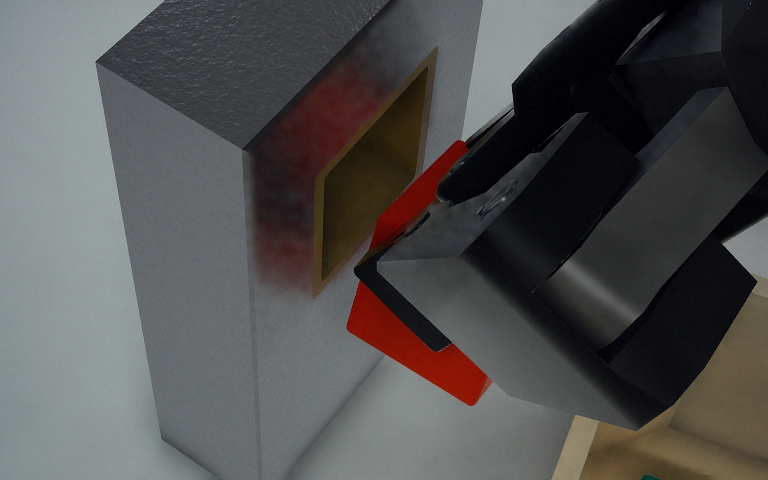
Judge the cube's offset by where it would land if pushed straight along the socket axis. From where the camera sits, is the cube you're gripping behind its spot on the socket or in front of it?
Behind
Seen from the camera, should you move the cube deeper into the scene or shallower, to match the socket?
Shallower
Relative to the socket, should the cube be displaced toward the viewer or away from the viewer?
Toward the viewer
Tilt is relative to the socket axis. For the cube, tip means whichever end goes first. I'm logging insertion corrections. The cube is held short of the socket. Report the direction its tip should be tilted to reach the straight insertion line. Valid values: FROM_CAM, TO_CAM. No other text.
FROM_CAM
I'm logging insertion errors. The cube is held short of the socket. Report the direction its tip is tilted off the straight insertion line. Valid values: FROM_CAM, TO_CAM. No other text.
TO_CAM
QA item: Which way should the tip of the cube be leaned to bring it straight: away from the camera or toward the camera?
The tip should be leaned 2.4° away from the camera.
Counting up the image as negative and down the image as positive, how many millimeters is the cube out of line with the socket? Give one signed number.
+6 mm
